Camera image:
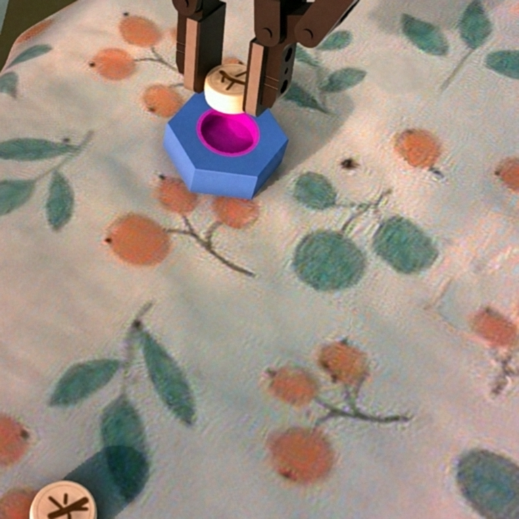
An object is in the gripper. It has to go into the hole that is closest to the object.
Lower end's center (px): x=232, y=97
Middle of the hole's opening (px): x=228, y=131
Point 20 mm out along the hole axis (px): x=235, y=103
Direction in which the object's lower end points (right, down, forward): [-0.05, 0.68, 0.73]
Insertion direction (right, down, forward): [-0.18, 0.54, 0.82]
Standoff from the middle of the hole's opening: 27 mm
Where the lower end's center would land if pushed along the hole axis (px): x=223, y=134
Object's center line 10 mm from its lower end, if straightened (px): x=236, y=82
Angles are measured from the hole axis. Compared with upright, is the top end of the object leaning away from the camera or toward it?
away
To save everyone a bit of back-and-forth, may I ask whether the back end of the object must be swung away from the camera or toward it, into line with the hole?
Toward
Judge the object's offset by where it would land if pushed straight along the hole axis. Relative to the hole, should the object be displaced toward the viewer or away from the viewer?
Away from the viewer
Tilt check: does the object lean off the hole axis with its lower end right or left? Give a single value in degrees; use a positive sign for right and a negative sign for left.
8.9
